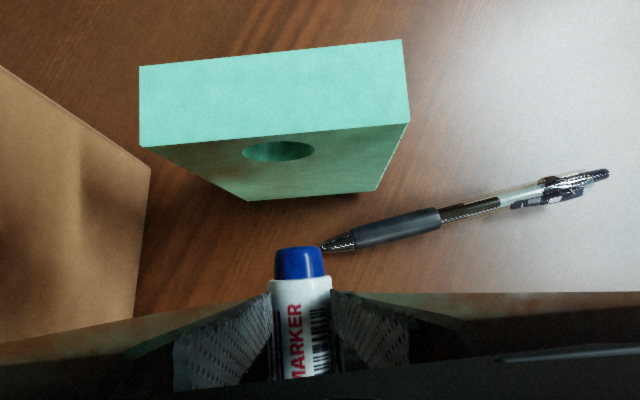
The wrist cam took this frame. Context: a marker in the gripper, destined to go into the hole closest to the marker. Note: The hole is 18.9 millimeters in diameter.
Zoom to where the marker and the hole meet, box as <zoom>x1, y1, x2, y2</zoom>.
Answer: <zoom>80, 20, 460, 400</zoom>
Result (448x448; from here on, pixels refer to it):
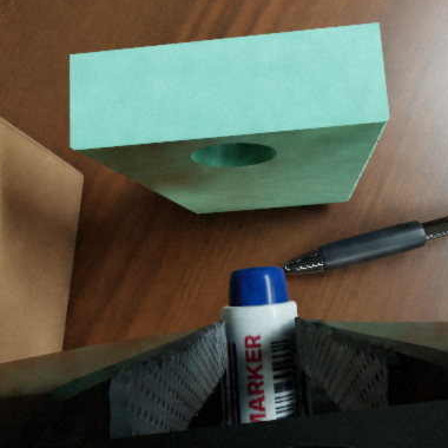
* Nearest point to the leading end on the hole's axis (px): [241, 268]
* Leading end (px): [256, 267]
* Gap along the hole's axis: 24.6 mm
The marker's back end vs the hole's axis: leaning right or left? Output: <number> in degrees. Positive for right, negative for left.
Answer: 0
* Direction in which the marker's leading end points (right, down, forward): [-0.08, -0.99, 0.15]
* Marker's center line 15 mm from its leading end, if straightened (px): [260, 338]
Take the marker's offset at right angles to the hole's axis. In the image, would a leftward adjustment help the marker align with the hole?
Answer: Yes
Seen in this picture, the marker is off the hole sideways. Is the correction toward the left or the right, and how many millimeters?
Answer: Toward the left, 3.2 mm
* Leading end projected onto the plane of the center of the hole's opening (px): [249, 157]
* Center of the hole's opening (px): [234, 156]
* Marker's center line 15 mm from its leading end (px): [261, 338]
